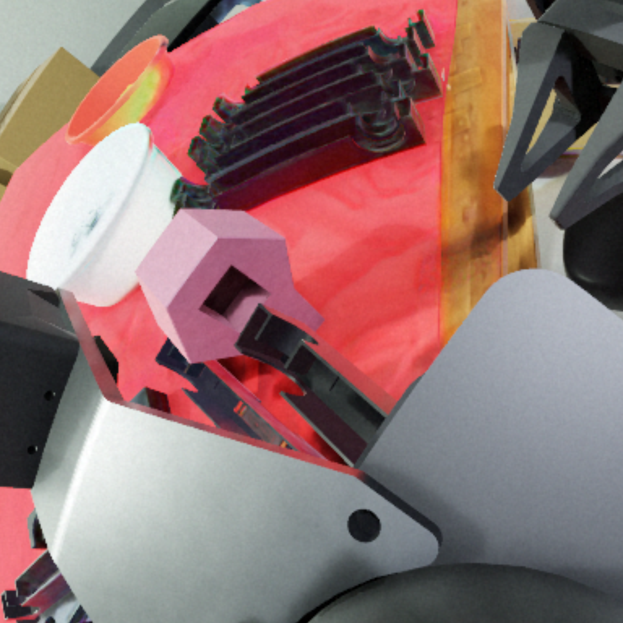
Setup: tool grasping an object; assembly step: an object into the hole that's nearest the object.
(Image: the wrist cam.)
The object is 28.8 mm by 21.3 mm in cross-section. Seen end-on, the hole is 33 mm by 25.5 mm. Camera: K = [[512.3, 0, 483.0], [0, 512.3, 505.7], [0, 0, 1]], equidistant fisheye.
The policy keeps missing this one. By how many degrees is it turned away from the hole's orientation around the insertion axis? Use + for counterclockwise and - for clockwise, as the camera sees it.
7.9°
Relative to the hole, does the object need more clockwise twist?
Yes.
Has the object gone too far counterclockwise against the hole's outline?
Yes
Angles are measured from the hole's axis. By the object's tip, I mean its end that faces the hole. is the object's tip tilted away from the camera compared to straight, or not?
yes
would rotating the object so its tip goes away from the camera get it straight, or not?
no
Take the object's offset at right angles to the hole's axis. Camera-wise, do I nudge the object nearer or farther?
farther
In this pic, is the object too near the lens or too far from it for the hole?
Too near
